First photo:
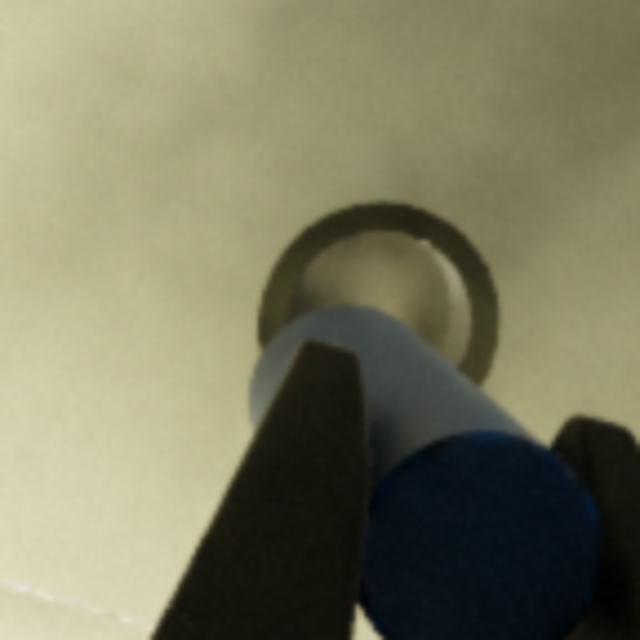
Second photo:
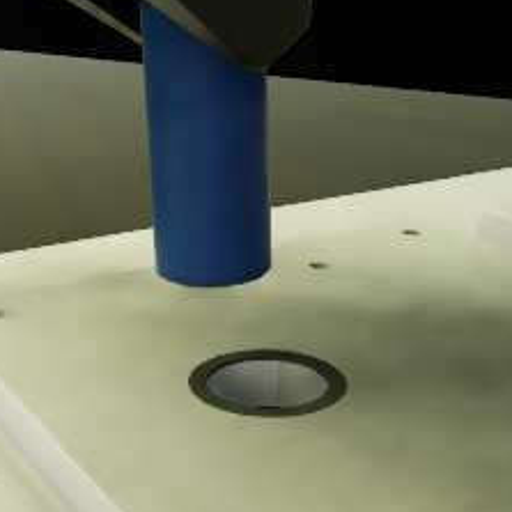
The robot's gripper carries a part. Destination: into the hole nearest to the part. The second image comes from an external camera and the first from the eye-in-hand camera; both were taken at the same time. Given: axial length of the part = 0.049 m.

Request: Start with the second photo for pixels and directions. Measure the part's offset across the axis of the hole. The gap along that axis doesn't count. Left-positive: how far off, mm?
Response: 7.5 mm

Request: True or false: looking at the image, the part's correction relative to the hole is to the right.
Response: True

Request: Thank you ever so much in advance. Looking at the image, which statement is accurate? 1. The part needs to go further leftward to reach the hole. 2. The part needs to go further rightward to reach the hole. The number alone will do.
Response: 2

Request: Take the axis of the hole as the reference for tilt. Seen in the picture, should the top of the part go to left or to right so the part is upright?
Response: right

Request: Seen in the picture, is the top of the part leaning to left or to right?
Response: left

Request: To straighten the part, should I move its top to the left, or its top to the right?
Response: Top to the right

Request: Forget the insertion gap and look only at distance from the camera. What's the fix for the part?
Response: Move it toward the camera.
